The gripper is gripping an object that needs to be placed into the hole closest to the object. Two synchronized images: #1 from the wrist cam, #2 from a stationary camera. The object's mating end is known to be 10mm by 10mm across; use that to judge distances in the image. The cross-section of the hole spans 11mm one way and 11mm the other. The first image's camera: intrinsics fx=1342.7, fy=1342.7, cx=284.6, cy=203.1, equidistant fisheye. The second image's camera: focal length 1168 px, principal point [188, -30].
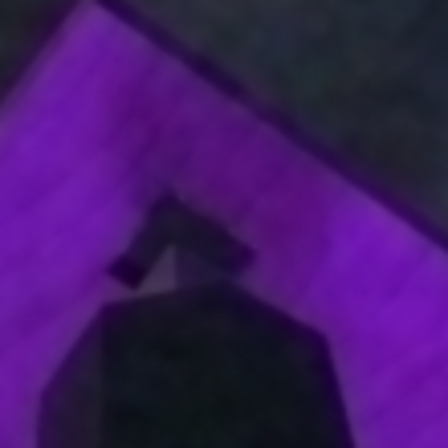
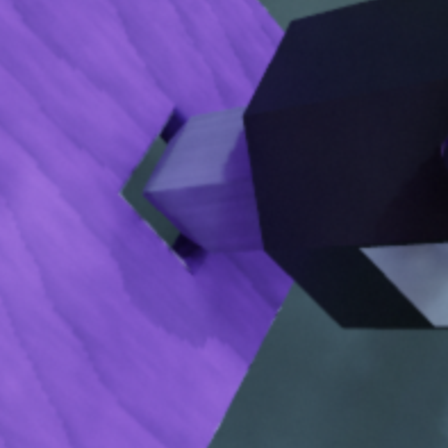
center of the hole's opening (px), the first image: [181, 262]
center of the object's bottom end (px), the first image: [183, 283]
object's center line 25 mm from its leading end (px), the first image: [195, 418]
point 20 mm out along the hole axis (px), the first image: [189, 369]
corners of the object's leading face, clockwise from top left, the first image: [172, 236], [236, 272], [194, 328], [130, 294]
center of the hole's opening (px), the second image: [184, 188]
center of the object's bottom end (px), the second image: [177, 187]
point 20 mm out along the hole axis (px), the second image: [322, 169]
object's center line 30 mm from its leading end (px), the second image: [408, 157]
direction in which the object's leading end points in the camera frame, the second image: [-0.66, 0.22, 0.72]
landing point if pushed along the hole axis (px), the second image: [170, 188]
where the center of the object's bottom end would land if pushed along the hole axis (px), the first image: [183, 278]
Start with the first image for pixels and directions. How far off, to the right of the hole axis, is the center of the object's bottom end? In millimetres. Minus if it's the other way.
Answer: 0
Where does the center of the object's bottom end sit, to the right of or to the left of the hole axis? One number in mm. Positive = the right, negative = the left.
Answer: 0
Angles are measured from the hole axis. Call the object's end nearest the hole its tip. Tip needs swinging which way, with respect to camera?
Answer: Toward the camera.
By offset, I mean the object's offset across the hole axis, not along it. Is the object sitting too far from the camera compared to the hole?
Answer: Yes
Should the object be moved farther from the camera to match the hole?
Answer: No
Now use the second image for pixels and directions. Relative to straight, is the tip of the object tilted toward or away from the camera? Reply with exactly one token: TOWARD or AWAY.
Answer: TOWARD
